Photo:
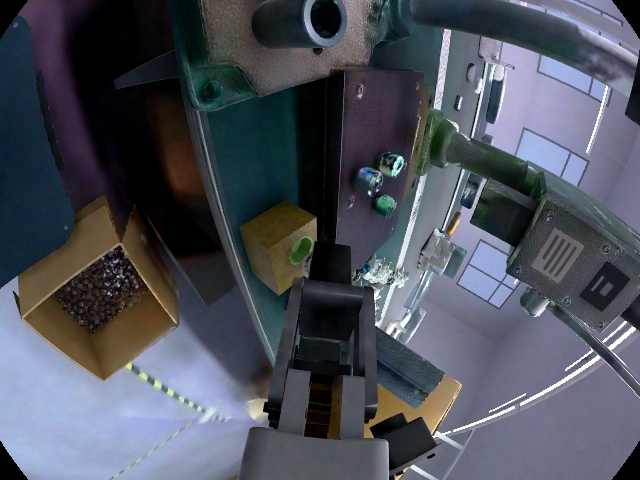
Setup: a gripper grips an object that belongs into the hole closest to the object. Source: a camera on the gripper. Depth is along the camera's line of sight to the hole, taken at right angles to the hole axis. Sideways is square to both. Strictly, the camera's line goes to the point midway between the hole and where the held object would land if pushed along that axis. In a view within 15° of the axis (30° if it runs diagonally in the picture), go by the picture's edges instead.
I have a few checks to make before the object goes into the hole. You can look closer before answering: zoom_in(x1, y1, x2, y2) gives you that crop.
zoom_in(250, 210, 350, 310)
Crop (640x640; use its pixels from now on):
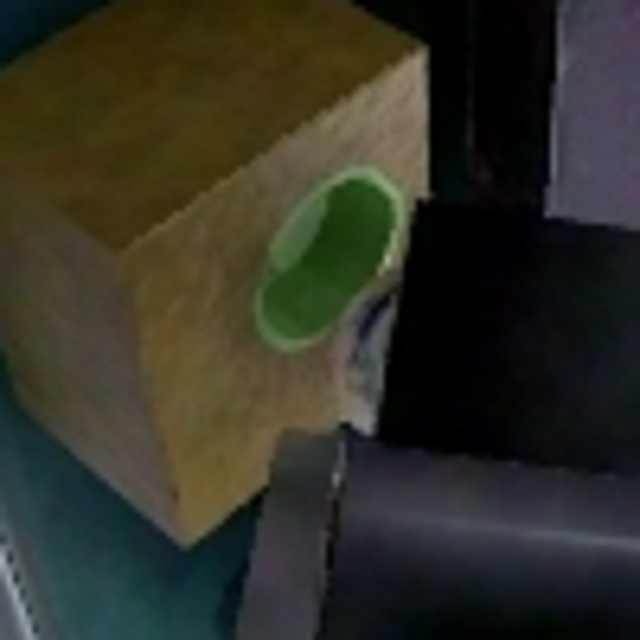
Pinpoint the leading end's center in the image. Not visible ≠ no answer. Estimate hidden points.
(362, 321)
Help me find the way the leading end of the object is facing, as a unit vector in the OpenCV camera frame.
[-0.78, -0.45, 0.44]
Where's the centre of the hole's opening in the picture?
(330, 259)
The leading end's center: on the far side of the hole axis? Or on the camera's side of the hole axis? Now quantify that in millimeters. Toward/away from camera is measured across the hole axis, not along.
Camera's side, 4 mm
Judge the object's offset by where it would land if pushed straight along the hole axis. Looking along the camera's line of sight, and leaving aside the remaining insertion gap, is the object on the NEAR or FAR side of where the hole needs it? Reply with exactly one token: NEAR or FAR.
NEAR
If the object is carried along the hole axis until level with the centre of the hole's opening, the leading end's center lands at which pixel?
(295, 276)
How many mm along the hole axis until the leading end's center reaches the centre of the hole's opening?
10 mm
